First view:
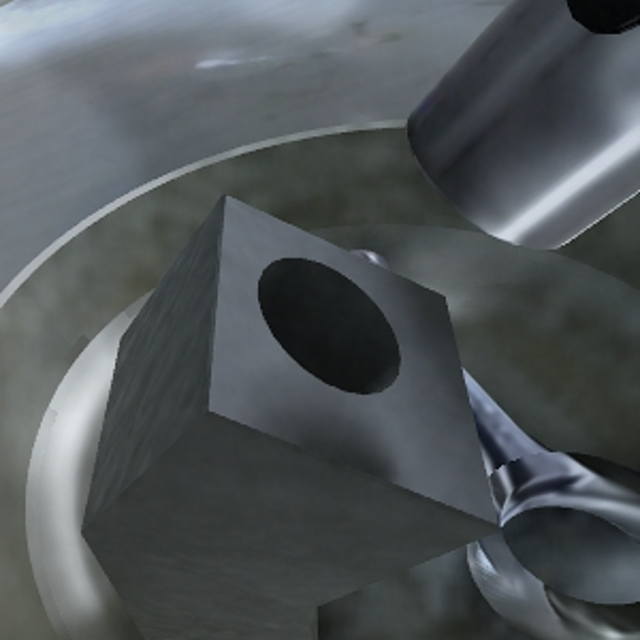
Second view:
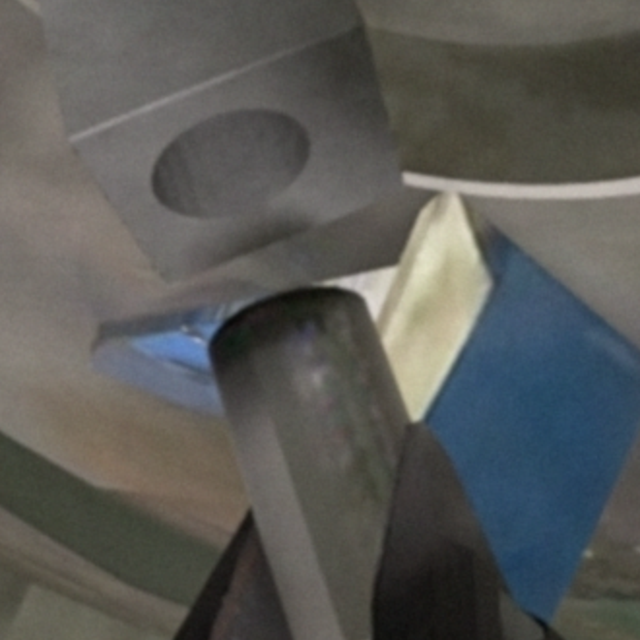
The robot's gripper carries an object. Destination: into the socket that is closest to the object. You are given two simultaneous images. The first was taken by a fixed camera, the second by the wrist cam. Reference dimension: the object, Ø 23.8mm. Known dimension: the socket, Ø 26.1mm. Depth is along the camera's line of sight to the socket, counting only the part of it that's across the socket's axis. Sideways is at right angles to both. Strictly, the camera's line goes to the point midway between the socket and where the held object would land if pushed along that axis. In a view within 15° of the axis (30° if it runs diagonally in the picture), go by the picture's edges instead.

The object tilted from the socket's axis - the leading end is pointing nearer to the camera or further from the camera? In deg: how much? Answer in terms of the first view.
Further, 3.9°
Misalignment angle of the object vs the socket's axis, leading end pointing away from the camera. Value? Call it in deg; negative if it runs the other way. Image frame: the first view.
+3.9
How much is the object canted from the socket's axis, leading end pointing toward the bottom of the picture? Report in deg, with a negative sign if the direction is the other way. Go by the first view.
-0.8
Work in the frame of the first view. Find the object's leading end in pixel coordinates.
(483, 177)
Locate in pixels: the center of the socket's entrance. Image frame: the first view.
(330, 321)
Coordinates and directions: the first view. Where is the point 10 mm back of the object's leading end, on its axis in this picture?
(555, 113)
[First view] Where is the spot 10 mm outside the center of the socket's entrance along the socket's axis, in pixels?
(373, 281)
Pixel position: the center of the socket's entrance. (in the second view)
(231, 166)
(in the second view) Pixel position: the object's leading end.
(286, 325)
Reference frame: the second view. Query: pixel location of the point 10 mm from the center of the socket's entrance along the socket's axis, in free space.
(249, 215)
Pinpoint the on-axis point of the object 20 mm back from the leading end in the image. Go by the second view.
(329, 453)
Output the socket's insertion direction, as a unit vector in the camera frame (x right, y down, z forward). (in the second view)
[-0.31, -0.74, 0.59]
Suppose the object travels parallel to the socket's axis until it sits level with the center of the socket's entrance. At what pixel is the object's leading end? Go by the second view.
(229, 166)
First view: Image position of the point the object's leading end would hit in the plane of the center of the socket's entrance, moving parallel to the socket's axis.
(328, 319)
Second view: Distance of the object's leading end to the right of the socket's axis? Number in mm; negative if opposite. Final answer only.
0
